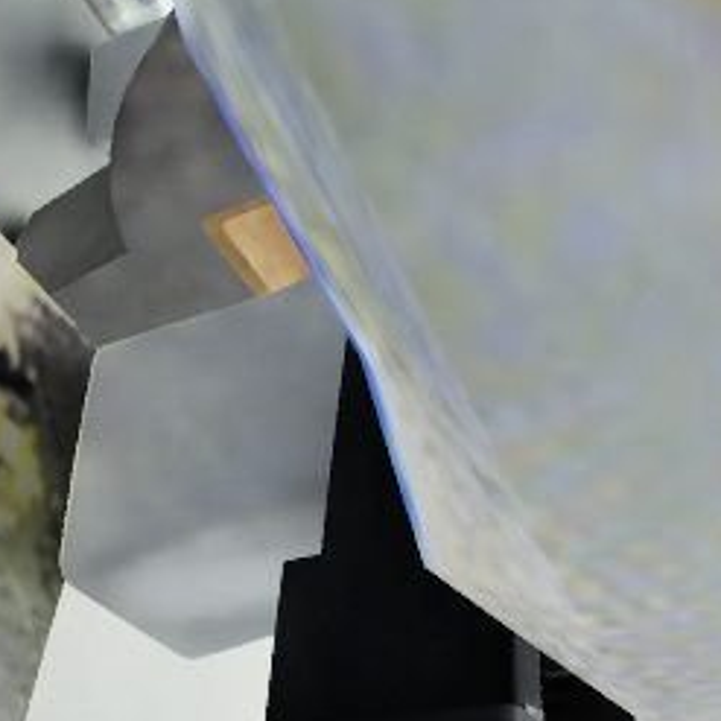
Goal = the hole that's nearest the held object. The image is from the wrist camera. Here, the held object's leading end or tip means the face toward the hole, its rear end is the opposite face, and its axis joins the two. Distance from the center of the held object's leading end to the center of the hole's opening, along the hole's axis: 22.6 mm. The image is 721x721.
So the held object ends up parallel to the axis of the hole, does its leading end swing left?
No
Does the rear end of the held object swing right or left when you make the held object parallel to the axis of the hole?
Left
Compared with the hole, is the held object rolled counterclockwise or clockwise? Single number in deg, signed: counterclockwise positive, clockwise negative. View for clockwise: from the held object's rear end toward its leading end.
-3
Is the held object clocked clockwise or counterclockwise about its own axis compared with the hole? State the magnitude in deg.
Clockwise, 3°
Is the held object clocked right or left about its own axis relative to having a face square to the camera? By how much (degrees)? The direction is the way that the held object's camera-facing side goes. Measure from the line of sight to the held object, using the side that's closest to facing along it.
Left, 29°
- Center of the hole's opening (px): (429, 240)
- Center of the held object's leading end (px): (319, 339)
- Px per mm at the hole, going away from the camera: 4.5
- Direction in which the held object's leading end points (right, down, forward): [-0.10, -0.79, 0.60]
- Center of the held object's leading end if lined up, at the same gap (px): (412, 342)
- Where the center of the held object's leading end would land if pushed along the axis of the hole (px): (344, 238)
